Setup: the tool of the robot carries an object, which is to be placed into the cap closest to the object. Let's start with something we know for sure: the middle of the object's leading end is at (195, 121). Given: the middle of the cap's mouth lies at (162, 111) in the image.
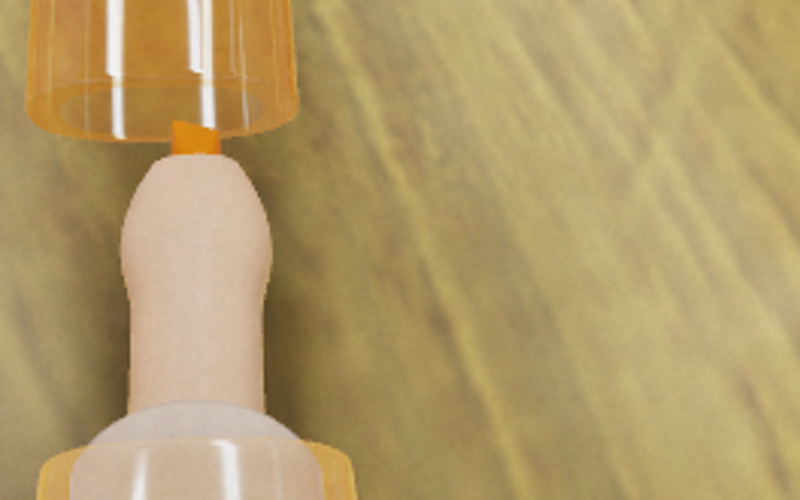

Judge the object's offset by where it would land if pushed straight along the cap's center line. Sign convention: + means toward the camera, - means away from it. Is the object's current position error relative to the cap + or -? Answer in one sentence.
The error is +.

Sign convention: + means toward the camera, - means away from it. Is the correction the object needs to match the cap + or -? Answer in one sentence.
The correction is -.

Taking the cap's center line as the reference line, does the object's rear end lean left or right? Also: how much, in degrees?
left, 1°

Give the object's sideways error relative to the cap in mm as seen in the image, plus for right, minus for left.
+3.0 mm

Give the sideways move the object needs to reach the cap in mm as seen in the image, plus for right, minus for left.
-3.0 mm

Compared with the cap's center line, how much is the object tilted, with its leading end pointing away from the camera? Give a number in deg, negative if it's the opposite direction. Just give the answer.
10
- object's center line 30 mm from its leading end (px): (197, 431)
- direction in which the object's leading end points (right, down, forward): [-0.04, -0.90, 0.44]
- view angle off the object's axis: 57°
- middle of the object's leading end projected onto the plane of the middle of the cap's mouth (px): (194, 93)
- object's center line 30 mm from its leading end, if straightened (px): (203, 449)
